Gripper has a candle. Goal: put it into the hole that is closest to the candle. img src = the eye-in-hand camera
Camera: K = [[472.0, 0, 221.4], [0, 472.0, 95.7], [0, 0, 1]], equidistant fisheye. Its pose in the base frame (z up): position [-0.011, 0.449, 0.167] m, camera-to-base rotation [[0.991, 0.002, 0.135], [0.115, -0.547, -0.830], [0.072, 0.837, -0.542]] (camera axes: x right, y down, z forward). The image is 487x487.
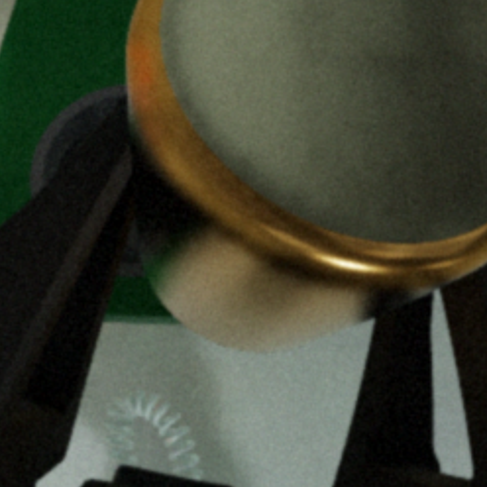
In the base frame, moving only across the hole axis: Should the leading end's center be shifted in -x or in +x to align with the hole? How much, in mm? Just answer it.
-x, 28 mm
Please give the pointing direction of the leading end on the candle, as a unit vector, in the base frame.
[0.01, -1.00, -0.01]
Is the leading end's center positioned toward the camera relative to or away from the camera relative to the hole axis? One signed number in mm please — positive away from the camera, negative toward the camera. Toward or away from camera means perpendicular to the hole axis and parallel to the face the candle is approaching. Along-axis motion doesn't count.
-22
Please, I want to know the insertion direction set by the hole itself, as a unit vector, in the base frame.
[0.00, -1.00, 0.00]
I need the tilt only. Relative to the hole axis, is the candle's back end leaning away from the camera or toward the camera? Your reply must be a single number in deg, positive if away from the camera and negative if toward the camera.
-1
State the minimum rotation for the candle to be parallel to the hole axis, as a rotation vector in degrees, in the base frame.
[-1, 0, -1]
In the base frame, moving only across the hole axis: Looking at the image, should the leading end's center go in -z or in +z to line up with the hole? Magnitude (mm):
-z, 27 mm
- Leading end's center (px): (262,228)
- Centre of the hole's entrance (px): (134,171)
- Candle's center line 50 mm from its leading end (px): (337,103)
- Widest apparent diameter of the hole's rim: 184 px
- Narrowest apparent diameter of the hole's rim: 168 px
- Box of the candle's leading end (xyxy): [136, 120, 377, 352]
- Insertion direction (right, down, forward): [-0.11, 0.55, 0.83]
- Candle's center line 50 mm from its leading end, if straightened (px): (342,99)
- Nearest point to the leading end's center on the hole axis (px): (127,116)
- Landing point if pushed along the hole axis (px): (240,262)
